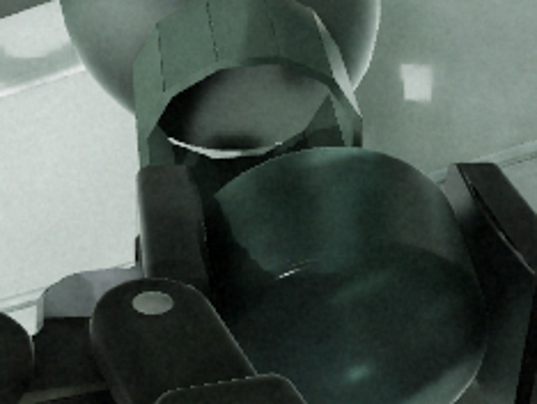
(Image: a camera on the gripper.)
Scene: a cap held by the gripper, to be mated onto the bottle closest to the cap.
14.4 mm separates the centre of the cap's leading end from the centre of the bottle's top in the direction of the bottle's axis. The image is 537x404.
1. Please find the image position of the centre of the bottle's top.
(251, 153)
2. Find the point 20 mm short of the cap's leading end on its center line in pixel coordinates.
(344, 348)
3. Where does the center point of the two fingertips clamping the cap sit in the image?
(313, 224)
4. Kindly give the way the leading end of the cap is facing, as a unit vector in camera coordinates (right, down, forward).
[0.02, -0.57, 0.82]
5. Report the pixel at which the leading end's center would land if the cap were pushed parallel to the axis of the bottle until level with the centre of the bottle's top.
(304, 183)
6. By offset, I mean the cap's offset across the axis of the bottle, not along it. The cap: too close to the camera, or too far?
Too far
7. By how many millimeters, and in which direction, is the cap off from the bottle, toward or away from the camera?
7 mm away from the camera
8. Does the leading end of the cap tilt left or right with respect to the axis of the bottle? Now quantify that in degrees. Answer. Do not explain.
0 deg
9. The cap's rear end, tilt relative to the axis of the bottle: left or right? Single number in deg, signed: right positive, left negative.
0
